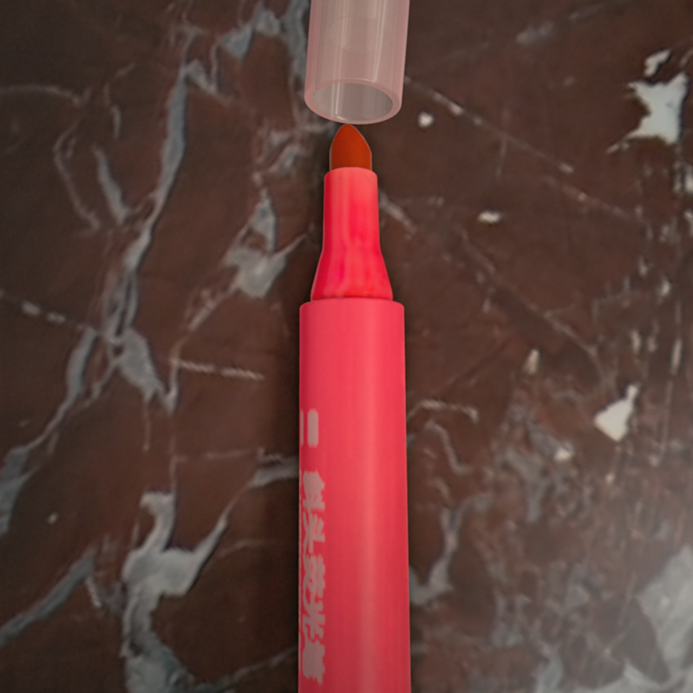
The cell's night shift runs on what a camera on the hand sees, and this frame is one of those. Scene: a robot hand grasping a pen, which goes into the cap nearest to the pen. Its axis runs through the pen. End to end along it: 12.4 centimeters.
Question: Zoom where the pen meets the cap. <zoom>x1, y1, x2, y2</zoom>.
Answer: <zoom>170, 40, 490, 360</zoom>
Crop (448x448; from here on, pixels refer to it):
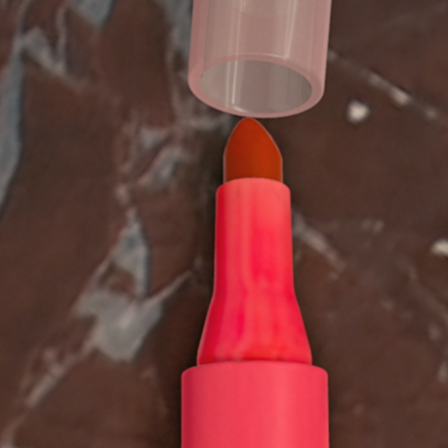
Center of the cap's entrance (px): [255, 88]
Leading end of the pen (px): [252, 126]
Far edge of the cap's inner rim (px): [253, 112]
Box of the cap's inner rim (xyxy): [202, 61, 308, 112]
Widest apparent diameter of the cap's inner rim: 107 px
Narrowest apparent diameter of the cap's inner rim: 50 px
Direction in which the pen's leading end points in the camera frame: [-0.01, -0.99, 0.11]
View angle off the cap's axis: 64°
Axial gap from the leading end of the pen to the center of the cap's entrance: 4 mm
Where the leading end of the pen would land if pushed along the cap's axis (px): [255, 88]
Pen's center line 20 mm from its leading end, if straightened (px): [237, 313]

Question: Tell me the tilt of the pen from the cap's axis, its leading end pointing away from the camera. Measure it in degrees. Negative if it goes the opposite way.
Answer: 1

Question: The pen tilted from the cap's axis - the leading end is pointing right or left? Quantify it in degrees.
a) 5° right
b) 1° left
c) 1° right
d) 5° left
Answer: d
